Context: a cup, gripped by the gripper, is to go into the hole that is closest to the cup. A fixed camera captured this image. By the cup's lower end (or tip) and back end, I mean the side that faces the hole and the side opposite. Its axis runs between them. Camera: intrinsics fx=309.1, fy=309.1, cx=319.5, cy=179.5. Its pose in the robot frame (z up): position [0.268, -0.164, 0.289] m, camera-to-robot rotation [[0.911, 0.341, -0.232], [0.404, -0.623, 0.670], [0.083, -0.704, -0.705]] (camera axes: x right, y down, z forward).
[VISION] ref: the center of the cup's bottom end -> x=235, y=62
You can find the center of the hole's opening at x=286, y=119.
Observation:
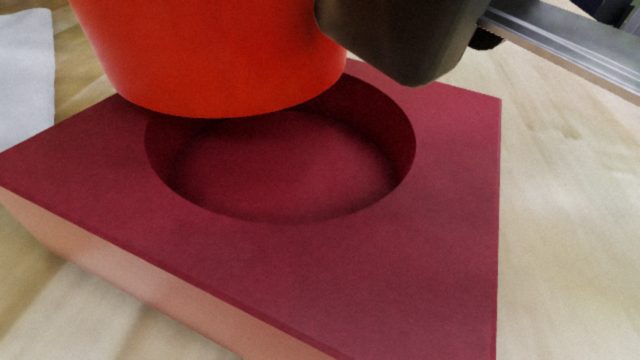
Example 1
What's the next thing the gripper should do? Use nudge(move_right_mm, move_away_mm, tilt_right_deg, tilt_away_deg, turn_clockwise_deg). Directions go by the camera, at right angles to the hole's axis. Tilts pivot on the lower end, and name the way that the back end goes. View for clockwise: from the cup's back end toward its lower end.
nudge(14.3, -25.5, 3, -3, 0)

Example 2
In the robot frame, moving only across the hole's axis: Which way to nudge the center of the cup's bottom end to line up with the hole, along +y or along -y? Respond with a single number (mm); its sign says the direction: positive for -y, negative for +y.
13.4

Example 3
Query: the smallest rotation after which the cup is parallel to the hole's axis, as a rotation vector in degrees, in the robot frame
[1, 4, 0]

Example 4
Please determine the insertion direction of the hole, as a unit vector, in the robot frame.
[0.00, 0.00, -1.00]
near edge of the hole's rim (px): x=303, y=223
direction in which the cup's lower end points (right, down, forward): [-0.03, 0.73, 0.68]
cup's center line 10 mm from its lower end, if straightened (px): x=231, y=29
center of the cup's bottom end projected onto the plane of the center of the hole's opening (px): x=236, y=76
